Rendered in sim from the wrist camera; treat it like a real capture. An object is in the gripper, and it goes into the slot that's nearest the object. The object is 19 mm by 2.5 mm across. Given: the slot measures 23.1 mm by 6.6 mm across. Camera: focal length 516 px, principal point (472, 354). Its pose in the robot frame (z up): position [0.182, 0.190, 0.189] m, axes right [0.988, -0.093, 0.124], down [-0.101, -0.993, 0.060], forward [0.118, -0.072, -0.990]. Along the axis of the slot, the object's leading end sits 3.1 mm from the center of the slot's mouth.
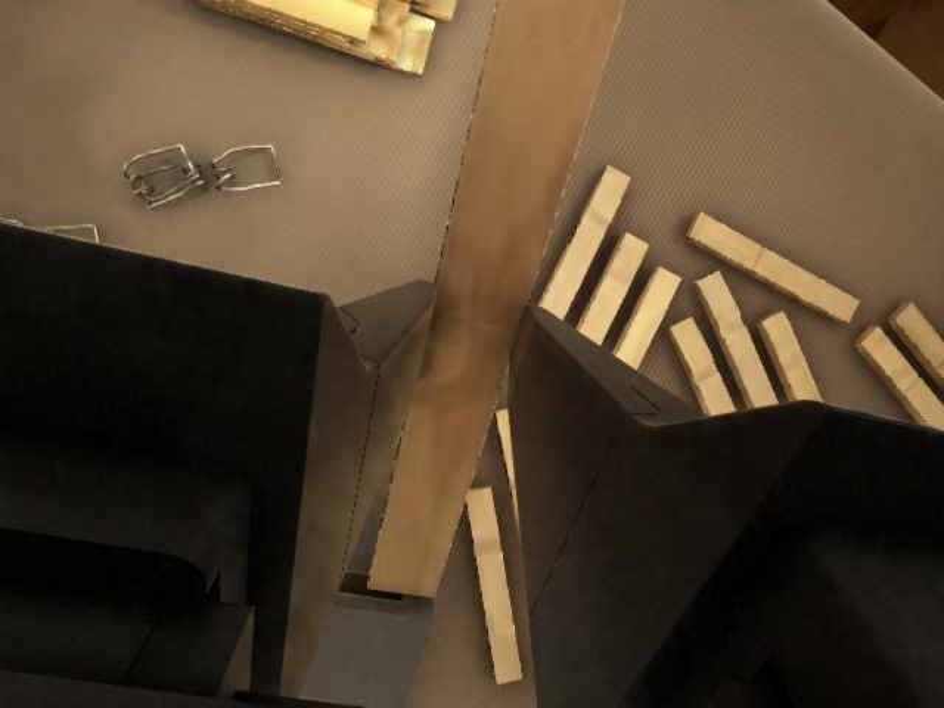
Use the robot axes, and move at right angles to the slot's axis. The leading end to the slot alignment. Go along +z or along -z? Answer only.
-z

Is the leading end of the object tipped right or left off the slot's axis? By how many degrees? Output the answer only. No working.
Right, 1°

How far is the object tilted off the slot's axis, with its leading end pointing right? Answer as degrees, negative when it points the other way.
1

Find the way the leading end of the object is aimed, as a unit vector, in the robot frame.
[-0.27, -0.86, -0.44]

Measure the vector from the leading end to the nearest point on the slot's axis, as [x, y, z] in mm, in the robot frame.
[-9.0, 3.8, -1.7]

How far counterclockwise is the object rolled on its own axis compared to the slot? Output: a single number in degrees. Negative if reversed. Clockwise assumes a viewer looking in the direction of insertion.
0

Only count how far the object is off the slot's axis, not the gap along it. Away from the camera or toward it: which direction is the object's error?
Toward the camera.

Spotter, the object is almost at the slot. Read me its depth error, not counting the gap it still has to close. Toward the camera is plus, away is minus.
+1.0 mm

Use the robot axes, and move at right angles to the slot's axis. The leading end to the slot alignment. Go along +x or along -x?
-x

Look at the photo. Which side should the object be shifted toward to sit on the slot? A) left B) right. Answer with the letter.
A

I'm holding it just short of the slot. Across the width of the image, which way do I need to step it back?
To the left.

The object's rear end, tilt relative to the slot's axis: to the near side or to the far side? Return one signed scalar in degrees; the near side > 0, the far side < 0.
-1

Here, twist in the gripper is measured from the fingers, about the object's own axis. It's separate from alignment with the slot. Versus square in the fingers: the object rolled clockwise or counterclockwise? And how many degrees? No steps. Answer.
Counterclockwise, 1°

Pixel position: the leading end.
(401, 589)

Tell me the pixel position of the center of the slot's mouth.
(366, 585)

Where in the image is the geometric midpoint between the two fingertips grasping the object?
(467, 317)

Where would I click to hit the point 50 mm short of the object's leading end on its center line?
(438, 452)

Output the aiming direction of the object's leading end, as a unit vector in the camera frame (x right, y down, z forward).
[-0.24, 0.85, 0.46]

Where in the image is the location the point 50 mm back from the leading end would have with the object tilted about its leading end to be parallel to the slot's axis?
(440, 455)

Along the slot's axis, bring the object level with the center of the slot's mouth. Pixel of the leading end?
(399, 596)

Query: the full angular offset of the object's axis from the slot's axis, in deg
1°
